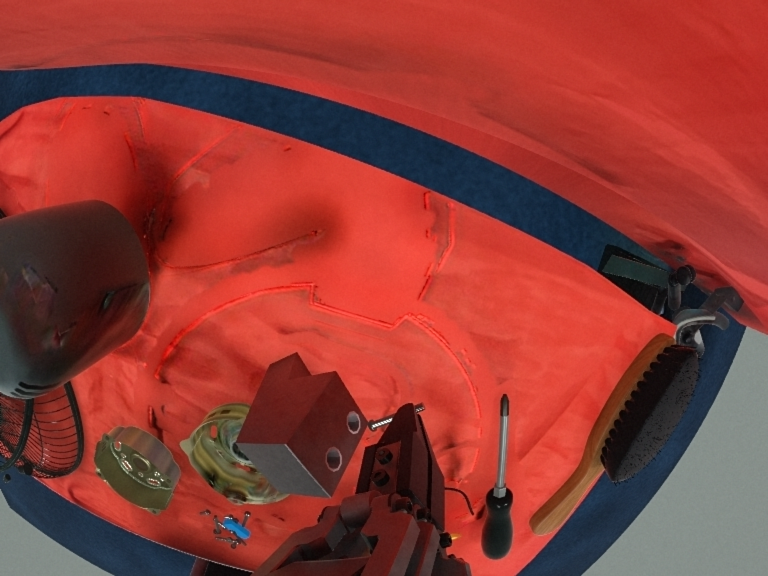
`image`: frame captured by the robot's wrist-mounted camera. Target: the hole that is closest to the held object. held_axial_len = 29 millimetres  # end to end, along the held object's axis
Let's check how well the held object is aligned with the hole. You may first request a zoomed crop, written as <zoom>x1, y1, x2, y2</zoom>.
<zoom>320, 370, 420, 470</zoom>
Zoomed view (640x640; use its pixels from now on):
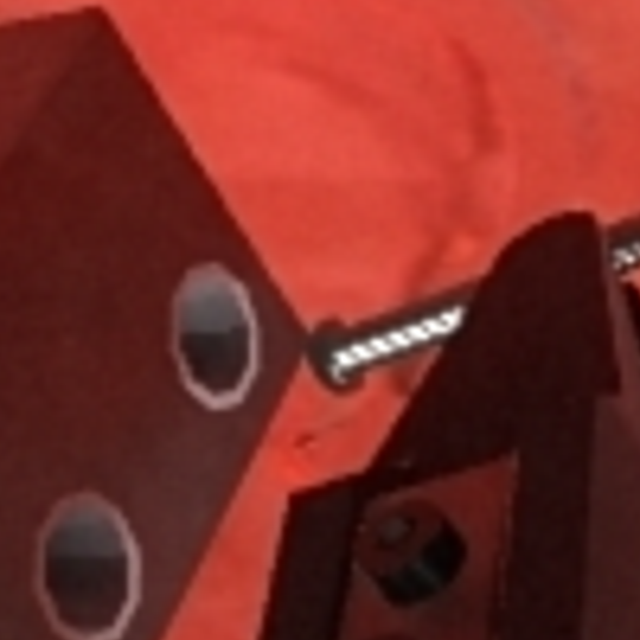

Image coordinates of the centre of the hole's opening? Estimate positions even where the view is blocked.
(215, 336)

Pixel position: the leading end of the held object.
(317, 363)

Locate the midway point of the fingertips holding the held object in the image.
(563, 249)

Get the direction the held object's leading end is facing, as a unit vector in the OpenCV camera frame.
[-0.88, 0.44, 0.19]

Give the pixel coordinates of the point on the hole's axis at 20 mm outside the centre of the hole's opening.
(436, 311)

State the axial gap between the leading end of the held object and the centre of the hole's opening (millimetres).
9

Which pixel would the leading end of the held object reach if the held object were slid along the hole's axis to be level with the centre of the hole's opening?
(219, 372)

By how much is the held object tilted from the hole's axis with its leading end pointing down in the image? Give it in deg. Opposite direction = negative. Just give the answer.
13

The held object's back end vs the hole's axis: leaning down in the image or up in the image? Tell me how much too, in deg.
13° up

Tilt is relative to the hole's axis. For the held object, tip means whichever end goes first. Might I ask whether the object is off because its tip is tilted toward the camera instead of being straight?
Yes

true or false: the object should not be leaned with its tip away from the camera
false

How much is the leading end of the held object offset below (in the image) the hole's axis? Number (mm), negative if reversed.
3

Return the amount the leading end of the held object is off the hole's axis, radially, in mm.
3
